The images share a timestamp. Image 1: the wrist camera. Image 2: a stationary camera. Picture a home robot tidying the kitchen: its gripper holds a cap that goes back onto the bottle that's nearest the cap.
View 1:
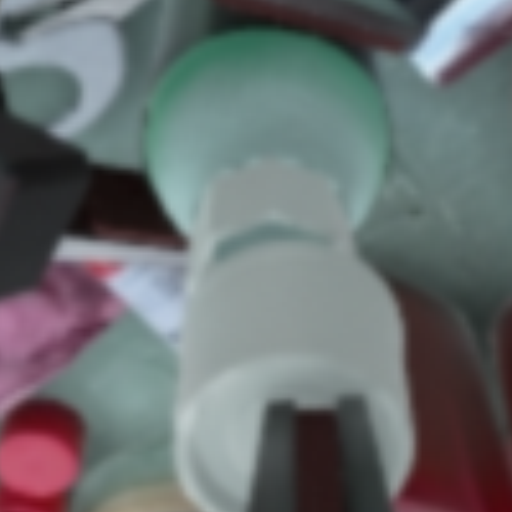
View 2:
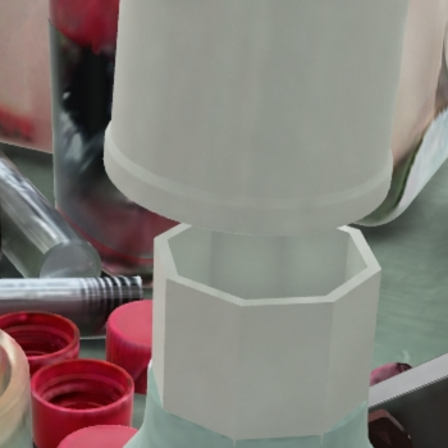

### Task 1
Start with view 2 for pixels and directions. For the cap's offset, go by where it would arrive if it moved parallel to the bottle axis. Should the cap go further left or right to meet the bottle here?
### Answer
right
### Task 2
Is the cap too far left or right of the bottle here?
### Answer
left
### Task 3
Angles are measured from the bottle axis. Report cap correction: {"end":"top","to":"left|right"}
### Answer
{"end":"top","to":"left"}
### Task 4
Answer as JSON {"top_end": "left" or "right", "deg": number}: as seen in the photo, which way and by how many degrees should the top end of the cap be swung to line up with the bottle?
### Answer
{"top_end": "left", "deg": 2.5}
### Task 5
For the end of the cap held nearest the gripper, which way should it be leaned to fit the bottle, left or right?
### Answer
left
